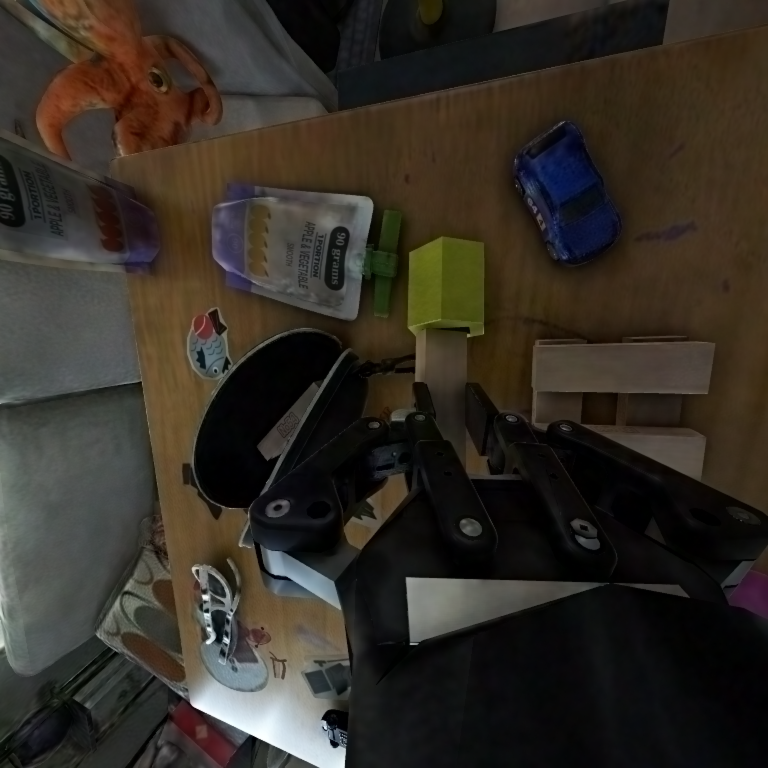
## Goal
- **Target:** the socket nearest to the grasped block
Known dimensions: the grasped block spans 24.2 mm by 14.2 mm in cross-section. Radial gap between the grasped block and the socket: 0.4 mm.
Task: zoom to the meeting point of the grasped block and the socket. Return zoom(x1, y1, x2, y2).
zoom(360, 290, 540, 470)
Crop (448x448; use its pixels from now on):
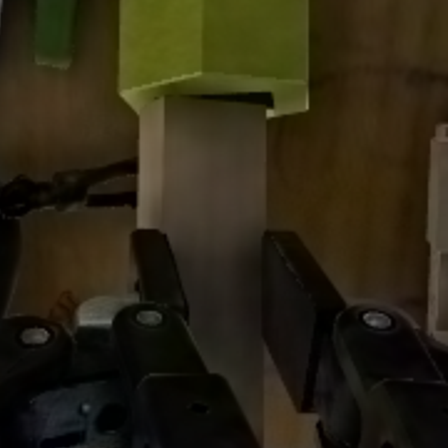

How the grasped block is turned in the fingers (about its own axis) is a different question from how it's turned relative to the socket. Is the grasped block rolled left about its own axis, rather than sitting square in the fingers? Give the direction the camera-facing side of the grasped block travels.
no

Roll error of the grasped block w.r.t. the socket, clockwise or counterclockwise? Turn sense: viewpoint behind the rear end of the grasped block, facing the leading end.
clockwise

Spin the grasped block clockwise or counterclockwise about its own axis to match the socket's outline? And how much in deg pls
counterclockwise, 34°

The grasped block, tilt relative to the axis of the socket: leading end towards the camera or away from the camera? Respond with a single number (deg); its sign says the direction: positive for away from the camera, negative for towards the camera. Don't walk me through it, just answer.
-1

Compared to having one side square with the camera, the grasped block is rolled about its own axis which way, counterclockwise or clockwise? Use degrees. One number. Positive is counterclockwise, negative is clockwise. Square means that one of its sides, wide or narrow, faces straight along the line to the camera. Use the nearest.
-26
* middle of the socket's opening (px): (215, 103)
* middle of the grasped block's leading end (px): (201, 106)
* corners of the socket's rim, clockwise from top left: (154, 97), (271, 91), (275, 108), (166, 113)
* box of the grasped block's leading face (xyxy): [139, 94, 267, 117]
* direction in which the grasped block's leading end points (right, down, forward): [0.02, -1.00, 0.06]
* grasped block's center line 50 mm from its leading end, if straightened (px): (198, 333)
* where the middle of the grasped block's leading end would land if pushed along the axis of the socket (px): (201, 100)
